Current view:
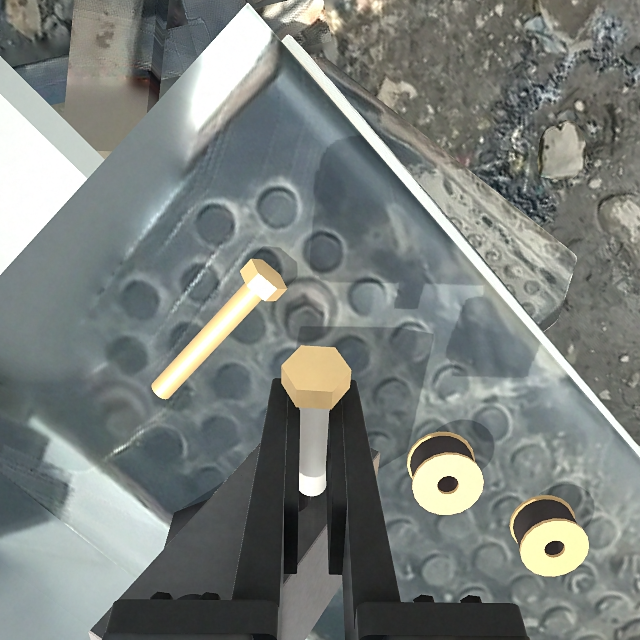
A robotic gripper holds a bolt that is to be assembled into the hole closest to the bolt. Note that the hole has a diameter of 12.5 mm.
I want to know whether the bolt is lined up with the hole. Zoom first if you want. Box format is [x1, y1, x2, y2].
[220, 390, 400, 570]
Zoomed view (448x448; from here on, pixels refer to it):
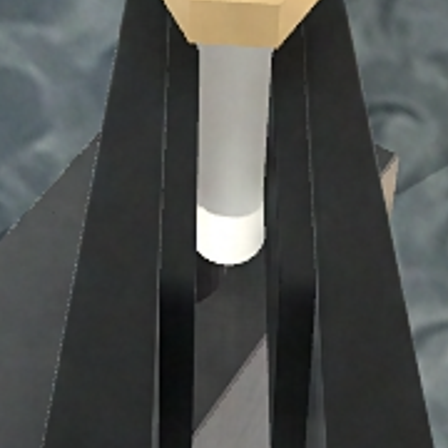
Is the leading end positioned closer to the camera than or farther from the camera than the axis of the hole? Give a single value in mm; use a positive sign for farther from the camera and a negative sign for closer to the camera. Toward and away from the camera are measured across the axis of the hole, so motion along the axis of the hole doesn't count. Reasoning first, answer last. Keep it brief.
Leading end at (227, 234), hole at (171, 262)
Gap along the axis ≈ 8.3 mm
Pushed straight in, it lands at (225, 282)
Its miss has a component of 18.6 px closer to the camera
Scale that way ≈ 7.27 px/mm
Offset = 18.6 / 7.27 = 2.6 mm
Final answer: -2.6
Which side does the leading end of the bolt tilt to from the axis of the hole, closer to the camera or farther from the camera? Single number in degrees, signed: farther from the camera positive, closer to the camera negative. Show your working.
Leading end at (227, 234)
30 mm back along its center line: (235, 57)
If it were straight, that would be at (236, 39)
The difference has a component of 17.4 px closer to the camera
At about 7.33 px/mm, that's 17.4 / 7.33 = 2.4 mm
Its tail end leans asin(2.4 / 30) = 5° that way, so its leading end points farther from the camera
Final answer: 5
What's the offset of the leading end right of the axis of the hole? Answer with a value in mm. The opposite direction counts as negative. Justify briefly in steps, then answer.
Leading end at (227, 234), hole at (171, 262)
Gap along the axis ≈ 8.3 mm
Pushed straight in, it lands at (225, 282)
Its miss has a component of 54.9 px right
Scale that way ≈ 8.9 px/mm
Offset = 54.9 / 8.9 = 6.2 mm
Final answer: 6.2
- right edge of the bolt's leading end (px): (264, 235)
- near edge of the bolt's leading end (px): (227, 266)
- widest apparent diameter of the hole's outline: 111 px
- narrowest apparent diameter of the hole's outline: 90 px
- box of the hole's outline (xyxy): [115, 218, 226, 308]
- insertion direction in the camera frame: [-0.04, 0.78, 0.62]
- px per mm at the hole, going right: 8.9
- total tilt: 5°
